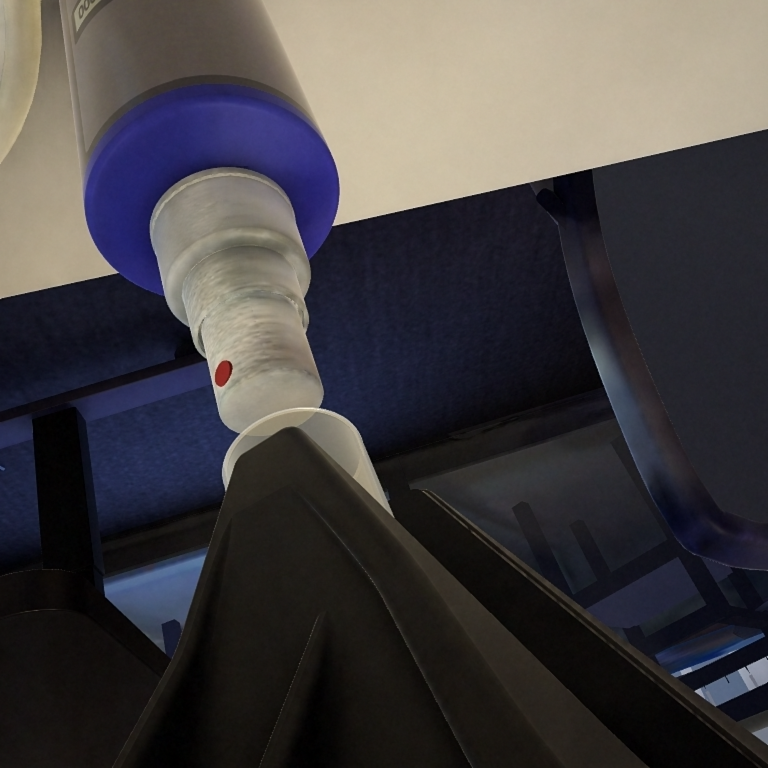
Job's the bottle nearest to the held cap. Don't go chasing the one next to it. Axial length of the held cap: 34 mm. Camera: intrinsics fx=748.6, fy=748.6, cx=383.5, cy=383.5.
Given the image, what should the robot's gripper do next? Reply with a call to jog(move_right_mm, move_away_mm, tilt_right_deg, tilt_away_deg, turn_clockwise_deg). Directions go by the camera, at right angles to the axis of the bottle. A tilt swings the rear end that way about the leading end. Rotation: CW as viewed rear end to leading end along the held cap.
jog(-0.7, -0.4, 0, 17, 0)

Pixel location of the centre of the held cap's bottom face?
(294, 464)

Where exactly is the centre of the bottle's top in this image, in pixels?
(273, 406)

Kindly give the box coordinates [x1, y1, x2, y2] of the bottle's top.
[220, 371, 324, 438]

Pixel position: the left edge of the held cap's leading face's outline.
(224, 486)

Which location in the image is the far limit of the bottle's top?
(281, 435)

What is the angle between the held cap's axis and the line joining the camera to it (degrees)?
42

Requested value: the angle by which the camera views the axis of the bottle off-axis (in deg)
54

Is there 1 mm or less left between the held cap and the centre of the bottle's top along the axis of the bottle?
No

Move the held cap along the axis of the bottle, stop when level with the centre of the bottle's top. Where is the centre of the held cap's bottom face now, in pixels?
(278, 406)
